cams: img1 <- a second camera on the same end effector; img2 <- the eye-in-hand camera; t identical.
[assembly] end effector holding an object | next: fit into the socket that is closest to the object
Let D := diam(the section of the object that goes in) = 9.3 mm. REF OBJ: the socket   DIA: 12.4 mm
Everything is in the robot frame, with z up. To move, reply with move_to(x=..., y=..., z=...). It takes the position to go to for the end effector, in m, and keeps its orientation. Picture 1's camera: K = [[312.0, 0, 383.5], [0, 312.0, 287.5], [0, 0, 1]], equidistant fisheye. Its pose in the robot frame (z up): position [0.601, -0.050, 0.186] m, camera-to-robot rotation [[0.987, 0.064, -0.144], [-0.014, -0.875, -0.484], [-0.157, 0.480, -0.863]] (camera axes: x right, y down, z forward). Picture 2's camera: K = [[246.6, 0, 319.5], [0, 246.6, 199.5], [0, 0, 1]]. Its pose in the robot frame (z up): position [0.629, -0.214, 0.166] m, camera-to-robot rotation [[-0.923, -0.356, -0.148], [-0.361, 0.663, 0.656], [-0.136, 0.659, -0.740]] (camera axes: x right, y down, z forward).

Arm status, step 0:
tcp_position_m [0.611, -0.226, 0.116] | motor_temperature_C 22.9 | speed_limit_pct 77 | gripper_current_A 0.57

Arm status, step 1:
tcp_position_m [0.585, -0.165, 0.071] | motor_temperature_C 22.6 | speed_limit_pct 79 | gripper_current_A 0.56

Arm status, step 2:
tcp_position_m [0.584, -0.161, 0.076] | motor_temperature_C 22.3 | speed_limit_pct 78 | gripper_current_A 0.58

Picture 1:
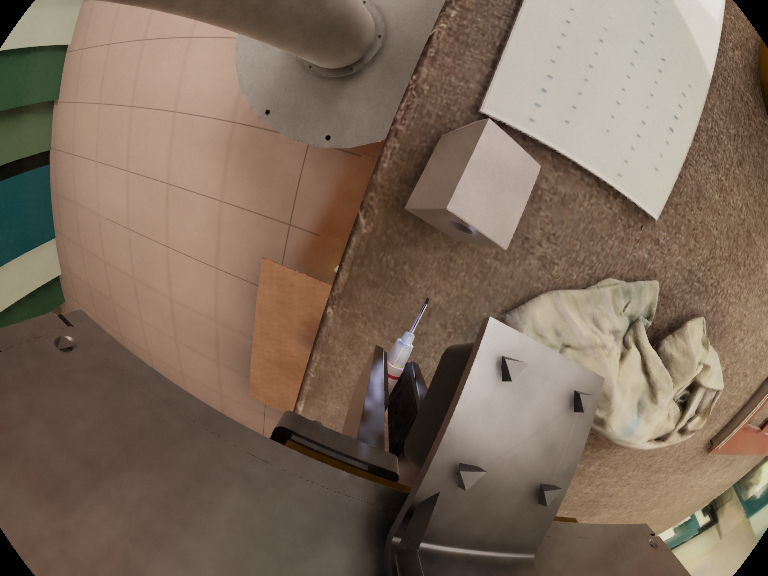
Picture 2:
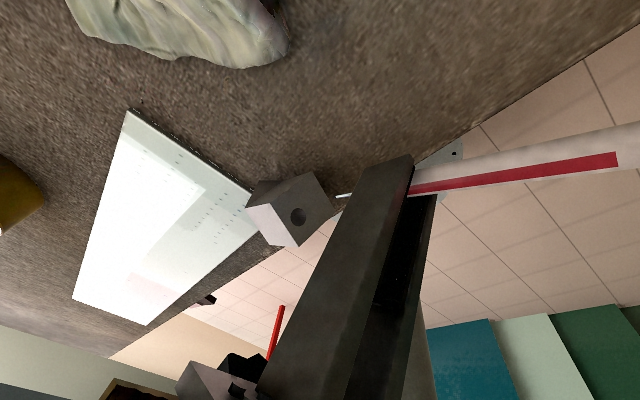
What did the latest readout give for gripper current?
0.58 A
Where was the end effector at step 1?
[0.585, -0.165, 0.071]
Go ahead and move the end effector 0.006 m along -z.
move_to(x=0.584, y=-0.161, z=0.070)
